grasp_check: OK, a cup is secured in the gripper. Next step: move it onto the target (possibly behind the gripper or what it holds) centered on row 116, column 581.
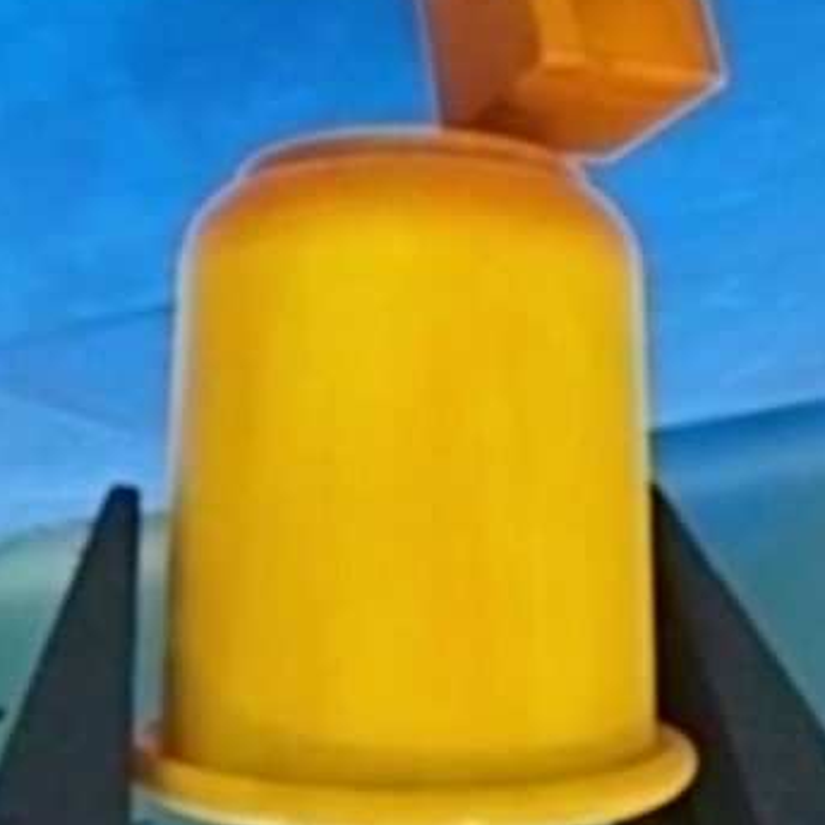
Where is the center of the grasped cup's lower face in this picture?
[411, 183]
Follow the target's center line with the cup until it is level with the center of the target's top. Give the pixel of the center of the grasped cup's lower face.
[403, 123]
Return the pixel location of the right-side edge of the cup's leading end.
[586, 180]
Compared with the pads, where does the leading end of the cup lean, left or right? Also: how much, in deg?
0 degrees
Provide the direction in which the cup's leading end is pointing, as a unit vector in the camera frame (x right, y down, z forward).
[0.01, -0.98, 0.17]
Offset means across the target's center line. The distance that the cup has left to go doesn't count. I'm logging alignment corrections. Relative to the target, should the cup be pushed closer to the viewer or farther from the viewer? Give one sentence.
It should be pushed farther from the viewer.
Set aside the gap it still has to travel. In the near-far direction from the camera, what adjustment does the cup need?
Move it farther from the camera.
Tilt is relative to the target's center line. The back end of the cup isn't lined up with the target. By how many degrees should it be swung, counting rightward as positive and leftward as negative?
+9°
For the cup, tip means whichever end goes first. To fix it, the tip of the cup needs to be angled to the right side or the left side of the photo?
It needs to be angled to the left side.
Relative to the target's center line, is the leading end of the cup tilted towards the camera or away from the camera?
Towards
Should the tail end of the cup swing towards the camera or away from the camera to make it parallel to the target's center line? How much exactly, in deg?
Towards, 3 degrees
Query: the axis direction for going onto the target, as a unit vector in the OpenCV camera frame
[-0.14, -0.96, 0.24]
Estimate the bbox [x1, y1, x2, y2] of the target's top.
[436, 58, 731, 162]
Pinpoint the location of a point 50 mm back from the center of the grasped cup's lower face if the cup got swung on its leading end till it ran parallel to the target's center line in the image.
[479, 642]
